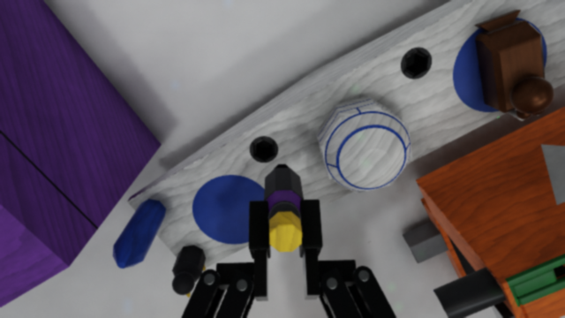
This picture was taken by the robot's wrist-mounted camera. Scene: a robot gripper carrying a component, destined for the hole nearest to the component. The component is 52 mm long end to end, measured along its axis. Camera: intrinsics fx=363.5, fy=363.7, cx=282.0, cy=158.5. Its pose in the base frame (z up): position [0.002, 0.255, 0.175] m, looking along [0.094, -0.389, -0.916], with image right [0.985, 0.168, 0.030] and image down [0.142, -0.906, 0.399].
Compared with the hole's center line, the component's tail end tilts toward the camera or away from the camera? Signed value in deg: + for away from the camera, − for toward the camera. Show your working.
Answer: Leading end at x=281, y=169
50 mm back along its center line: x=285, y=235
If it were straight, that would be at x=286, y=238
The difference has a component of 2.2 px toward the camera
At about 2.68 px/mm, that's 2.2 / 2.68 = 0.8 mm
Its tail end leans asin(0.8 / 50) = 1° that way, so its leading end points away from the camera
Answer: -1

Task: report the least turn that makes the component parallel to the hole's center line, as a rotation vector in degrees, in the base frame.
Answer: [1, 0, 0]

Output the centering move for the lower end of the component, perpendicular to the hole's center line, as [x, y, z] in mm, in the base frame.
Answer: [-8.2, -0.2, 0.0]
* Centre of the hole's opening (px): x=263, y=149
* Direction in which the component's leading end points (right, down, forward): [-0.02, -0.38, 0.92]
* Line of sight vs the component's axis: 24 degrees
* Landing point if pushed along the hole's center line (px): x=280, y=151
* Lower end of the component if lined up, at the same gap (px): x=263, y=167
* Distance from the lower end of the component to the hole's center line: 8.2 mm
